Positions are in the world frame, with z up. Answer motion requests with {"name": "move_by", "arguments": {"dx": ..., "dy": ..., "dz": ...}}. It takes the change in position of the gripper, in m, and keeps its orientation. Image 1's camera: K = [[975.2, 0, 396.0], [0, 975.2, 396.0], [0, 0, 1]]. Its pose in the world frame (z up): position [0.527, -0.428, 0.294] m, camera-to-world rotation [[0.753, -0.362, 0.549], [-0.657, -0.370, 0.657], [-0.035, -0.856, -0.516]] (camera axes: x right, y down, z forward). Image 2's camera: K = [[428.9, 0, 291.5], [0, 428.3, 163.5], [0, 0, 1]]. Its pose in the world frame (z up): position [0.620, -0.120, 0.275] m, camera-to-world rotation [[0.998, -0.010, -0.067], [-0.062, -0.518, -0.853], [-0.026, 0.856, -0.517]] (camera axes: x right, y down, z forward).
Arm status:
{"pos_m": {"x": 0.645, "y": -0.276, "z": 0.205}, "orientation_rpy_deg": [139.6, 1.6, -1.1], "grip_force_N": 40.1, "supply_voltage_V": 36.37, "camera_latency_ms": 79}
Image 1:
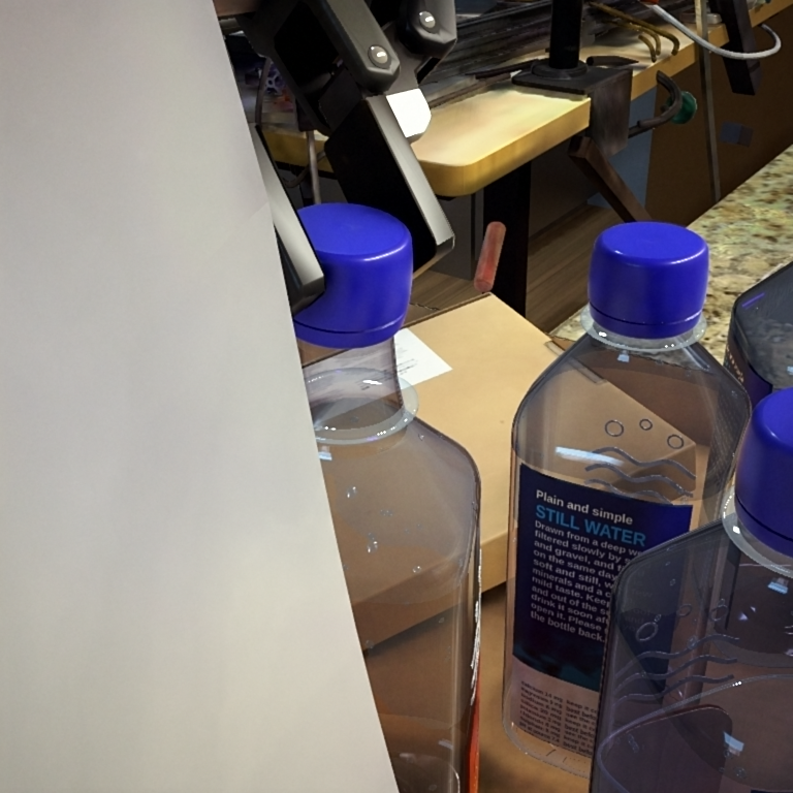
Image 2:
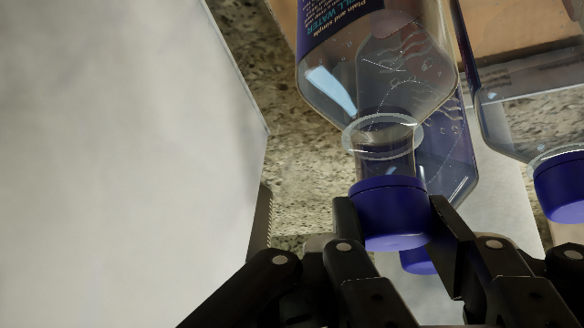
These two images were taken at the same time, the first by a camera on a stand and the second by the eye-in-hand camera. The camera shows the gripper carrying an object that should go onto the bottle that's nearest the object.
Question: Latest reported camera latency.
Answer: 79 ms
